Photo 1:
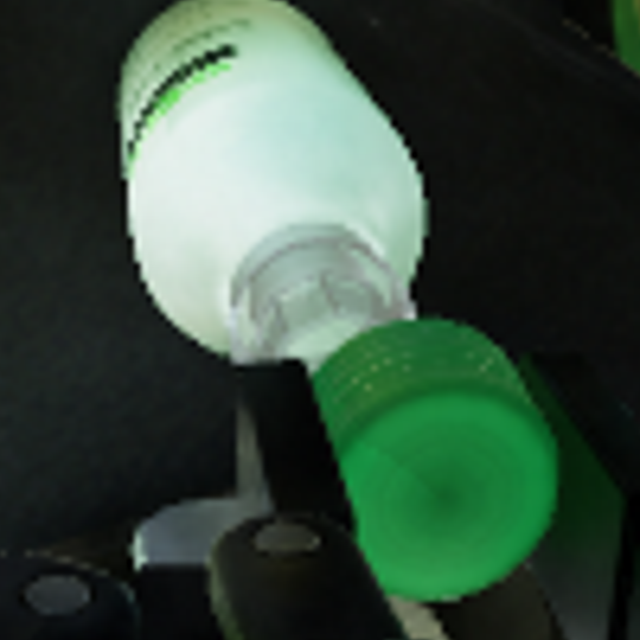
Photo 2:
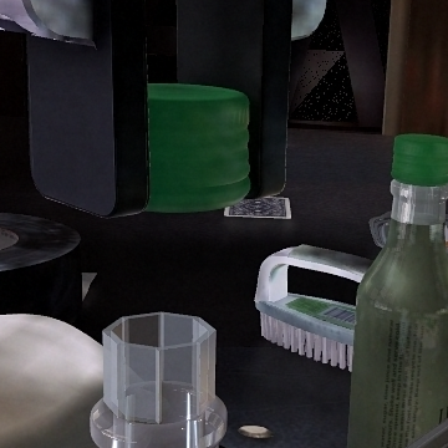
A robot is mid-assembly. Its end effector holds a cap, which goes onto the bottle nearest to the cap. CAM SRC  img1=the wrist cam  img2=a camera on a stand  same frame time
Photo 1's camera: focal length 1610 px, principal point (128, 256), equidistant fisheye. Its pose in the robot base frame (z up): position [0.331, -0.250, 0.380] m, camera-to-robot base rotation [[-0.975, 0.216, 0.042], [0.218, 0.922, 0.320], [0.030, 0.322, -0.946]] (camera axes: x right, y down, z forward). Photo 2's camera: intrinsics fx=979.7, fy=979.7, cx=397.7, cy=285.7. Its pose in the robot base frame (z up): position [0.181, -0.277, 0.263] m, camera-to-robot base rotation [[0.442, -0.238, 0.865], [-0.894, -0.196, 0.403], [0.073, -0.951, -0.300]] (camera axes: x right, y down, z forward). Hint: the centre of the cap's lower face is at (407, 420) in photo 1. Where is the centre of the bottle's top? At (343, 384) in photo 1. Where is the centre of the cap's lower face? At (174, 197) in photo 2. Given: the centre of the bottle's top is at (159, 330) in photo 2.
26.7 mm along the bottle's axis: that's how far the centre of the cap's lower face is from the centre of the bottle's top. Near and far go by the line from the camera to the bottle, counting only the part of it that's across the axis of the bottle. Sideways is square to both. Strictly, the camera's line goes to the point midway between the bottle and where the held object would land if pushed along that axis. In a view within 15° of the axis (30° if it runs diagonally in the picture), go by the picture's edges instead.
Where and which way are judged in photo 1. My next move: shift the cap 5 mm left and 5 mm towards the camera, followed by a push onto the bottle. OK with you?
No. That move goes the wrong way. Move the cap 5 mm left and 5 mm away from the camera. Then guide it straight on.
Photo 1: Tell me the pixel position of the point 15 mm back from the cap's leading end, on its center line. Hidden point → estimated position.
(436, 485)
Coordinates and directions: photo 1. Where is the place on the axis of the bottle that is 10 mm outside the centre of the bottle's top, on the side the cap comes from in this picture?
(356, 417)
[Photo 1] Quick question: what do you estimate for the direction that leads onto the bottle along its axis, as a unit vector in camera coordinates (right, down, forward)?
[-0.03, -0.32, 0.95]
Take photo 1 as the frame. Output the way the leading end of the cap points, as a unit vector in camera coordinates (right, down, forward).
[-0.04, -0.33, 0.94]
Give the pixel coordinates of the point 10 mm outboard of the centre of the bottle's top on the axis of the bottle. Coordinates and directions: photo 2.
(159, 278)
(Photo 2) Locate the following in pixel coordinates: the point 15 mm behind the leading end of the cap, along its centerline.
(173, 108)
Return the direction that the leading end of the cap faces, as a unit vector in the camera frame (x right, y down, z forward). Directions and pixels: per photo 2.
[-0.06, 0.95, 0.30]
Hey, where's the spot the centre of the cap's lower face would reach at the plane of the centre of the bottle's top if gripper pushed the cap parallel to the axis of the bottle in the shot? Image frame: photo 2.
(173, 344)
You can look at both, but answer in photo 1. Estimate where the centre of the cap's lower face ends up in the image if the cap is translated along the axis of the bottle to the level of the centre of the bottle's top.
(366, 330)
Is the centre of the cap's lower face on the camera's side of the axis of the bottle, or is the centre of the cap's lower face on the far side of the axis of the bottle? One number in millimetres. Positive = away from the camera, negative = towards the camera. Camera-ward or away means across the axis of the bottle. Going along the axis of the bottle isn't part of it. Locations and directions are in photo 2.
-7
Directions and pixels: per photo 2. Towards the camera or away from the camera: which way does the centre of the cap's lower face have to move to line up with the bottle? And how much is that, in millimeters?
Away, 7 mm
